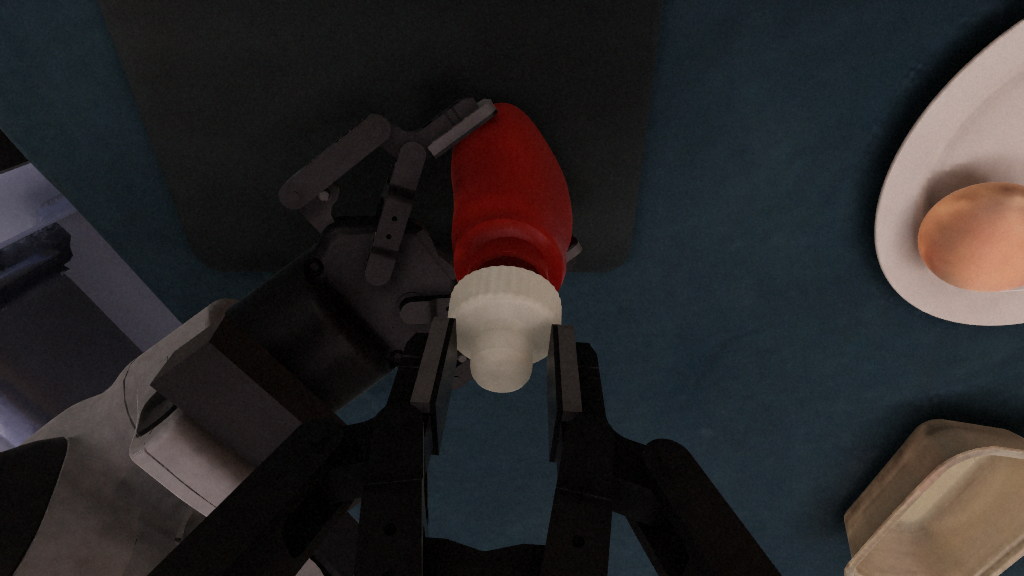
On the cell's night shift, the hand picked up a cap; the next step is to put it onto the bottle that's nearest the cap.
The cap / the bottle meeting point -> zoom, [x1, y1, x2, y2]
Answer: [390, 180, 620, 410]
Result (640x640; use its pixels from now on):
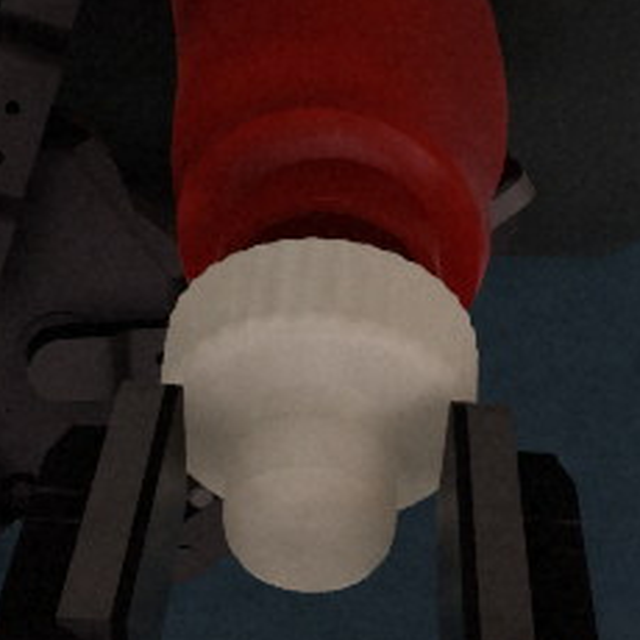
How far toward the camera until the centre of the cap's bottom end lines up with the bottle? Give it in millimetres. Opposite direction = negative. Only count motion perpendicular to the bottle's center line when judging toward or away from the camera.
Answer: 2.1
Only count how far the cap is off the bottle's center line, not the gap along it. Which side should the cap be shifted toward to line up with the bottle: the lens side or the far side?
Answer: the lens side
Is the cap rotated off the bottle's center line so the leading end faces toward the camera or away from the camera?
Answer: toward
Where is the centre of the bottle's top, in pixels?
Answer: (325, 302)
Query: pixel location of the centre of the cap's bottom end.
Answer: (321, 349)
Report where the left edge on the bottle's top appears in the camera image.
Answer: (208, 293)
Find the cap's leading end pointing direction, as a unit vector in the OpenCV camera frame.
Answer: [0.04, -0.71, 0.70]
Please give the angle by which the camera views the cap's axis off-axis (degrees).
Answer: 47°
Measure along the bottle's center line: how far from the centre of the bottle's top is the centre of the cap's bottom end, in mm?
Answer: 8.0 mm
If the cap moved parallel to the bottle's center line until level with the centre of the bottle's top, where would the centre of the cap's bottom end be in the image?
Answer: (324, 315)
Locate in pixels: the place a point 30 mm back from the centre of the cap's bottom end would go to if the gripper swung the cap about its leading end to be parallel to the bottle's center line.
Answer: (310, 504)
